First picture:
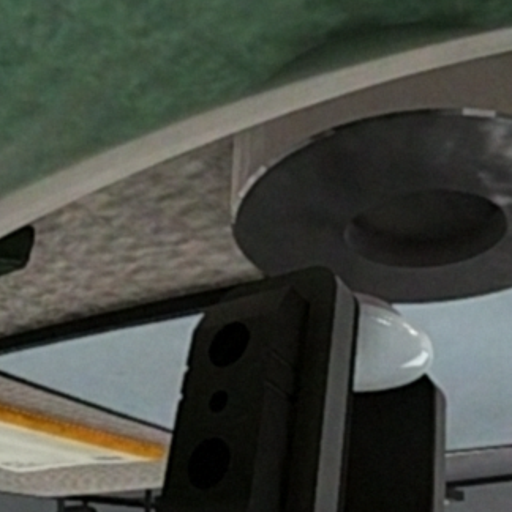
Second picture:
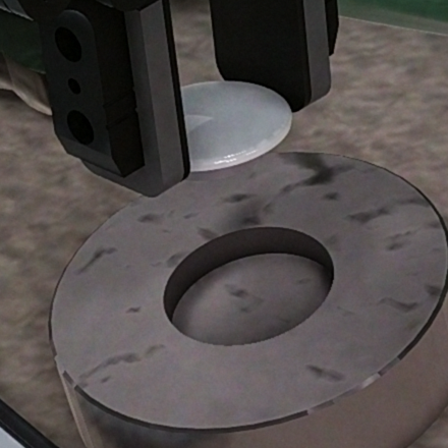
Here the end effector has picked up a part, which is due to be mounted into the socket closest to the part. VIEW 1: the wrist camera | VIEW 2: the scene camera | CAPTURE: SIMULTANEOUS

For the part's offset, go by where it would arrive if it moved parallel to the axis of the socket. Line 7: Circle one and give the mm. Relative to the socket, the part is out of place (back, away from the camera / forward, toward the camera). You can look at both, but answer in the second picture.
Back, away from the camera, 15.5 mm
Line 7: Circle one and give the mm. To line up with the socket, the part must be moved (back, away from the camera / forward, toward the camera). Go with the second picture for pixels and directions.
Forward, toward the camera, 15.5 mm
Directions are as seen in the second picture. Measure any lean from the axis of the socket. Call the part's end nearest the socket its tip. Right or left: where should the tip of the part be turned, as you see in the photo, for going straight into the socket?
right
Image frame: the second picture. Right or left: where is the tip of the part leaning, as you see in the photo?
left
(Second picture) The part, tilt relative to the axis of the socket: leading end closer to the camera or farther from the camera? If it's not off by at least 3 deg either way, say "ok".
Closer
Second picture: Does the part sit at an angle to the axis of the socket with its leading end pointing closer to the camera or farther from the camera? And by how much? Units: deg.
Closer, 10 deg
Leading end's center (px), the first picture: (348, 320)
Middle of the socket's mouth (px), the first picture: (426, 232)
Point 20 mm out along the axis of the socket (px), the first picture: (436, 333)
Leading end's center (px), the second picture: (211, 153)
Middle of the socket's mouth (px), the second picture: (248, 285)
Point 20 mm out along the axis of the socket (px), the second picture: (223, 199)
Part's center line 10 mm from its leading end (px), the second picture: (203, 103)
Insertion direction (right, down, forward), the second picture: [0.21, 0.74, 0.63]
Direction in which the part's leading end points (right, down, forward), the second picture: [0.12, 0.86, 0.49]
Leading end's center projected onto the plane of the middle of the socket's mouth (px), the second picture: (233, 230)
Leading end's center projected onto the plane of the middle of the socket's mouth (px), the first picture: (344, 228)
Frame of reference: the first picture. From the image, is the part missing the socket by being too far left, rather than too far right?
Yes
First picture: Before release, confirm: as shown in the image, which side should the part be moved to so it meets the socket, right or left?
Right
